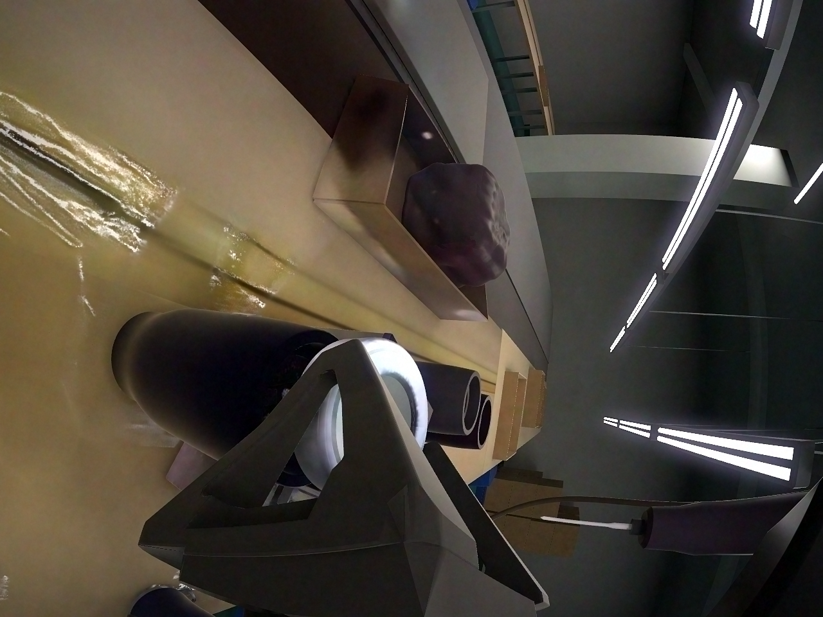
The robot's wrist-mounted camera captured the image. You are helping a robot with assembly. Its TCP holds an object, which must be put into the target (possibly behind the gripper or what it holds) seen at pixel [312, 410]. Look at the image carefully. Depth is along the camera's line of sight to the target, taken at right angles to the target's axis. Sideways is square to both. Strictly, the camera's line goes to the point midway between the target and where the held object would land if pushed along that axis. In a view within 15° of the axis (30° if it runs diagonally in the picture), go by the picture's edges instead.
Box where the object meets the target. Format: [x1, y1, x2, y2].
[150, 180, 520, 550]
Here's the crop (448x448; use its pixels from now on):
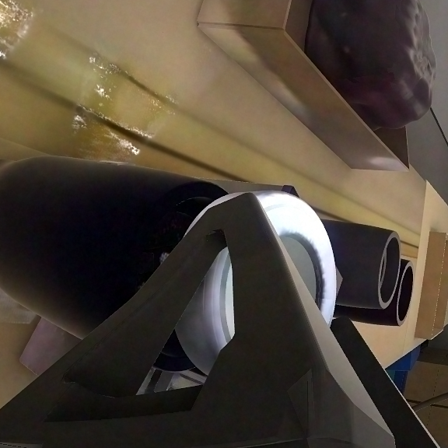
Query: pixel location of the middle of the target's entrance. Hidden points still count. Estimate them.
(197, 279)
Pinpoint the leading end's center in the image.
(247, 288)
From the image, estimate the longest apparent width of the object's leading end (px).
190 px
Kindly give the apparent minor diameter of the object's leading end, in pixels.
133 px
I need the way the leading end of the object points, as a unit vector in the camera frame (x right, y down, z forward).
[-0.83, 0.10, 0.55]
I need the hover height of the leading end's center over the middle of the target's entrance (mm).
32.0 mm
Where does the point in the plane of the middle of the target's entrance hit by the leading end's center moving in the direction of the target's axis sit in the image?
(172, 269)
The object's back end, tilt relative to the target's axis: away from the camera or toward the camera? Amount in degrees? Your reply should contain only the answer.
toward, 11°
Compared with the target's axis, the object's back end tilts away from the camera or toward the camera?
toward
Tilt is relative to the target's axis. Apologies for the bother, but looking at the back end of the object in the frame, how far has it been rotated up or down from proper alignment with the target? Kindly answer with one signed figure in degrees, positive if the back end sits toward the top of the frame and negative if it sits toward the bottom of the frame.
+5°
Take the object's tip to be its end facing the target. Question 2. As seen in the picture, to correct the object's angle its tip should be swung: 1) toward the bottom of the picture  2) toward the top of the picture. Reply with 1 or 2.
2
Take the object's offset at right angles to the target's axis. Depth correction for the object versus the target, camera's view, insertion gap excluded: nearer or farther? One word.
farther
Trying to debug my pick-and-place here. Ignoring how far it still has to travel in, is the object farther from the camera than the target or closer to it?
Closer
